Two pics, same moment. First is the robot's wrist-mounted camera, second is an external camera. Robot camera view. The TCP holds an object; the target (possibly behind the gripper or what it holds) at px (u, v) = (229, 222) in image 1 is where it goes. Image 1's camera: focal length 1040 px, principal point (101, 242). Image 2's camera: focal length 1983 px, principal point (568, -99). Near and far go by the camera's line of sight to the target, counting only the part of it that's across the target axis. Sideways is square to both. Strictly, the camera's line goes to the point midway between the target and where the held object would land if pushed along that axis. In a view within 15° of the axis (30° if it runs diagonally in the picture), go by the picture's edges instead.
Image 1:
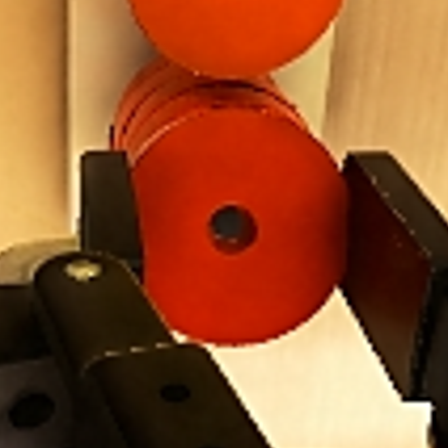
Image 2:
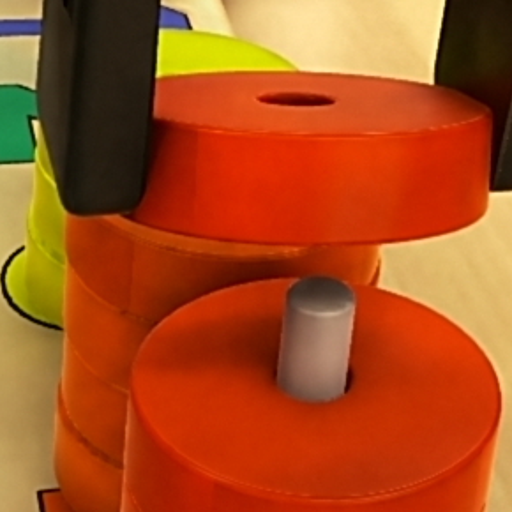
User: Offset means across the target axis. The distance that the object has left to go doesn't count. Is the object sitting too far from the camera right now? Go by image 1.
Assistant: No
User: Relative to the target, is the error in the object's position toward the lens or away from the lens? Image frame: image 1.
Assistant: Toward the lens
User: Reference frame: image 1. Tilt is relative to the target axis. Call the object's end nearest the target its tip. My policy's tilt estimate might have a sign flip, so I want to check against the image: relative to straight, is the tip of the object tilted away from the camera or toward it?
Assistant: The tip is tilted away from the camera.
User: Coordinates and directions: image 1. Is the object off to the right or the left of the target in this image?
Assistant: The left
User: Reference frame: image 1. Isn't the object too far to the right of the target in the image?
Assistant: No
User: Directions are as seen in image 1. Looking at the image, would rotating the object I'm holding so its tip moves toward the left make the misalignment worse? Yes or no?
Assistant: Yes
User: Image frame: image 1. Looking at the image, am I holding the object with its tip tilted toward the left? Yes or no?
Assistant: Yes
